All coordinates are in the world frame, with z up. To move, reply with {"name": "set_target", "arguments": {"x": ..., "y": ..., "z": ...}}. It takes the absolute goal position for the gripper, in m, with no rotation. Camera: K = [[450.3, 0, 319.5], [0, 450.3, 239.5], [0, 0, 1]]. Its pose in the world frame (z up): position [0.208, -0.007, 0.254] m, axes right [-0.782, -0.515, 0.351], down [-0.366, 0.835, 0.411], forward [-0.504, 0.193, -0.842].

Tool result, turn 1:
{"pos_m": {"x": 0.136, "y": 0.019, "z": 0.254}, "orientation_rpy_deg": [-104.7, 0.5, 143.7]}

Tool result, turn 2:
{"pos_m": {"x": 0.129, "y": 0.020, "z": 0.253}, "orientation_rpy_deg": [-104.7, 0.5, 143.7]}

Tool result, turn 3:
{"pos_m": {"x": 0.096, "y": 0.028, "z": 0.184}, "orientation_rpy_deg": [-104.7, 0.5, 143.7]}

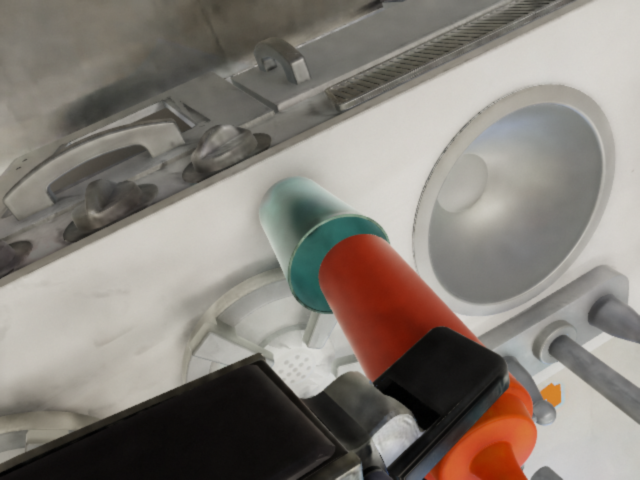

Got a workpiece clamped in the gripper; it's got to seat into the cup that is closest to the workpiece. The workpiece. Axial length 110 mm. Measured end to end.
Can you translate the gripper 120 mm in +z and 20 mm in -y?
{"name": "set_target", "arguments": {"x": 0.096, "y": 0.008, "z": 0.304}}
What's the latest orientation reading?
[-104.7, 0.5, 143.7]
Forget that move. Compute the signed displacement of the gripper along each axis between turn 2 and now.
{"x": -0.033, "y": 0.008, "z": -0.069}
